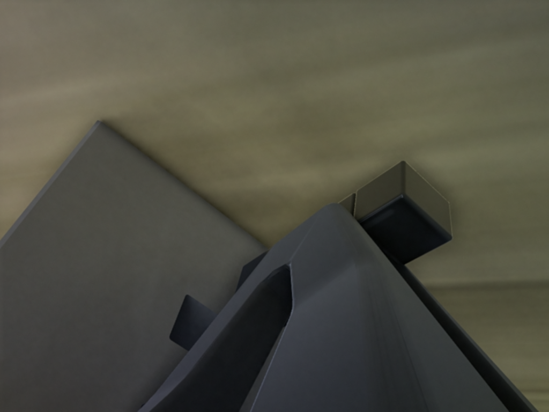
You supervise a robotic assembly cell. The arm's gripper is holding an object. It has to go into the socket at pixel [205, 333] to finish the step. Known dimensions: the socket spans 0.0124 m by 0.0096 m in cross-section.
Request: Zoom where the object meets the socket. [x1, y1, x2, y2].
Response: [120, 72, 460, 412]
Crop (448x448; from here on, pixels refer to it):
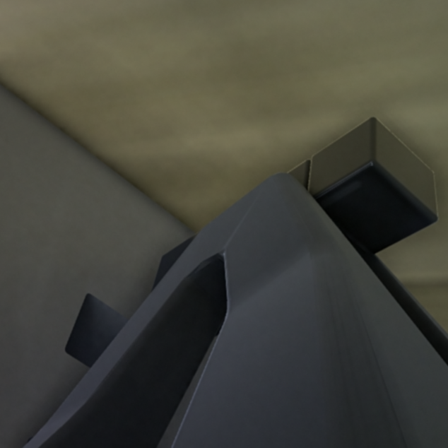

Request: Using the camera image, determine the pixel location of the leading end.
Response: (183, 298)

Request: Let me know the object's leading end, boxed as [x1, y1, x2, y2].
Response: [146, 255, 217, 342]

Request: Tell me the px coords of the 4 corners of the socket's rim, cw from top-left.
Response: (87, 291), (157, 338), (139, 399), (63, 351)

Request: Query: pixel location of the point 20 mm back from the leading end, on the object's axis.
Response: (284, 238)

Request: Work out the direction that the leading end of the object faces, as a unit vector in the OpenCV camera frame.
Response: [-0.65, 0.48, 0.59]

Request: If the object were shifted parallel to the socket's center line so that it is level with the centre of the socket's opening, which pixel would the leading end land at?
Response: (166, 308)

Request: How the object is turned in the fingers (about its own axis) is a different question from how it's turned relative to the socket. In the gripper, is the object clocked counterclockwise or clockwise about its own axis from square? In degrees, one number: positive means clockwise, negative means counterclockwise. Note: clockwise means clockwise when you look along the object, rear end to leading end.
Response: -5.1

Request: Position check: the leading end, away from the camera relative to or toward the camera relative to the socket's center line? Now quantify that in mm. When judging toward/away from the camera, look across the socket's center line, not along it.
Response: Away, 12.0 mm

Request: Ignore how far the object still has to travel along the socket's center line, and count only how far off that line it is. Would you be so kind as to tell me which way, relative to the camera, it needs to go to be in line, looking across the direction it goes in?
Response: Toward the camera

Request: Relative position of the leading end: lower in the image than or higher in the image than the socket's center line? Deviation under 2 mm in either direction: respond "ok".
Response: ok

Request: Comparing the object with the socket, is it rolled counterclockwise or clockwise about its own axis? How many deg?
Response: Counterclockwise, 0.2°

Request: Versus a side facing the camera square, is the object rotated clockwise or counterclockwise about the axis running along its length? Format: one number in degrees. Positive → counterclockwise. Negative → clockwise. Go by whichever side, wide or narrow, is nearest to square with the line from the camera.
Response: 34.3
